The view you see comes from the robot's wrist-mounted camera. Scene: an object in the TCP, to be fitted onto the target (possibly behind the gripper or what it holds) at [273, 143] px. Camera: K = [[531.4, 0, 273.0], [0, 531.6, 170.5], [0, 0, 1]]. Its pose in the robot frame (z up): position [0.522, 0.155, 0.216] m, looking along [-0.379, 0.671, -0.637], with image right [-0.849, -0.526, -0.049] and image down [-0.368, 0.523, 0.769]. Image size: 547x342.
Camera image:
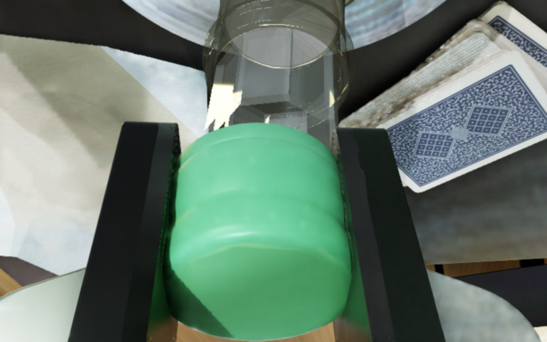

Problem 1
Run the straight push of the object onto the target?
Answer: No. Tilt the object's back end 4 degrees left and 4 degrees away from the camera, pivoting on its leading end. Move the object 1.9 mm right and 3.5 mm towards the camera. Then slide it straight on.
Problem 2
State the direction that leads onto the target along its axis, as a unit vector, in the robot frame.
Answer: [0.00, 0.00, -1.00]
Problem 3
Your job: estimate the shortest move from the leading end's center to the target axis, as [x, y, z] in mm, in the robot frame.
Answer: [0.0, -4.0, 0.0]
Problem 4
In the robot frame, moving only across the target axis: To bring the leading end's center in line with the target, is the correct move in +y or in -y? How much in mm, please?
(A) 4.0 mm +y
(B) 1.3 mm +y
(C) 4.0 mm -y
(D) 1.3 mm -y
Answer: C
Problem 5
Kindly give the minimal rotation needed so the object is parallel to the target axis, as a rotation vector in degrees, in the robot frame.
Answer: [-6, 1, 0]
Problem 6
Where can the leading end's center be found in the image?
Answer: [257, 186]
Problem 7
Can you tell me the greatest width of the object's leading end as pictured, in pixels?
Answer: 172 px
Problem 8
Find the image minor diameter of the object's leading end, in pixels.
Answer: 116 px
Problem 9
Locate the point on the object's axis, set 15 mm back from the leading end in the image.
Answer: [257, 273]
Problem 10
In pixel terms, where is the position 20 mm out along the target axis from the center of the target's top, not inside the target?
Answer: [265, 261]
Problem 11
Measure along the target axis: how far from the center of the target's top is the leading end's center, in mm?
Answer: 5.4 mm
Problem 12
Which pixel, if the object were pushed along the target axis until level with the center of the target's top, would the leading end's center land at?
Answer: [259, 158]
